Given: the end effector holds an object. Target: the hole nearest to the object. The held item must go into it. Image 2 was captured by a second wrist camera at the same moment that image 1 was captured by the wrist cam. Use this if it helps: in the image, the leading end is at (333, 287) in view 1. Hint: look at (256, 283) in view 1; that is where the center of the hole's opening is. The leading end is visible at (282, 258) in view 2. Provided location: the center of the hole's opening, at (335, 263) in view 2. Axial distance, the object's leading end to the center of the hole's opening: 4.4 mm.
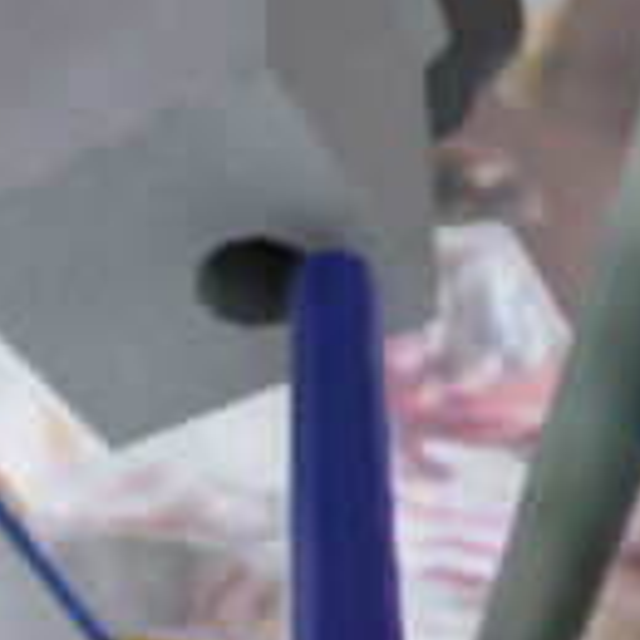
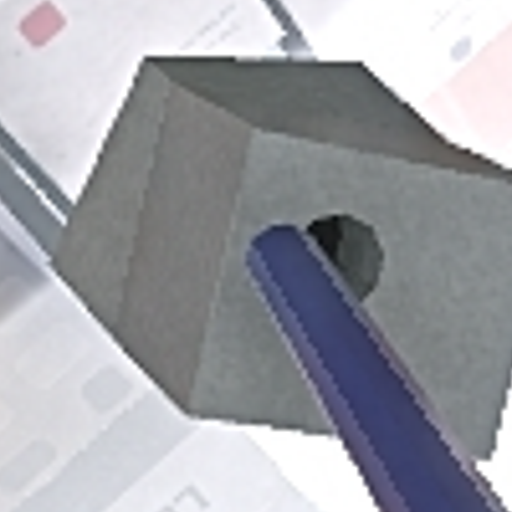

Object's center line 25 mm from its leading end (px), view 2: (336, 344)

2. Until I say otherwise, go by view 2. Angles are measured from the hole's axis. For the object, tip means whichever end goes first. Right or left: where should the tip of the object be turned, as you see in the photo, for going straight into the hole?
left

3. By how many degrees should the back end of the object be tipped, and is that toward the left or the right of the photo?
6°, toward the right.
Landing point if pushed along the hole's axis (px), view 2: (269, 249)
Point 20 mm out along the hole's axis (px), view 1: (257, 452)

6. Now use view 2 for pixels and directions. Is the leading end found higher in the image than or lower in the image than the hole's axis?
Higher

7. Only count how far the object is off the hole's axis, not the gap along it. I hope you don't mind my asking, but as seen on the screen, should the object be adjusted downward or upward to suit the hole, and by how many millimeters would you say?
Downward, 2.2 mm

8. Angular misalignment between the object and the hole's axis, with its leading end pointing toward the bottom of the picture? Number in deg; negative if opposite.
-6

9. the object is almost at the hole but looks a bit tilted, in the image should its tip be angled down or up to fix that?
its tip should be angled down.
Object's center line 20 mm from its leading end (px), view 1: (338, 437)
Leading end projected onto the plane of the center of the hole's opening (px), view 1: (332, 251)

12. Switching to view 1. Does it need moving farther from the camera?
Yes.

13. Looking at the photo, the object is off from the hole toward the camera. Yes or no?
Yes
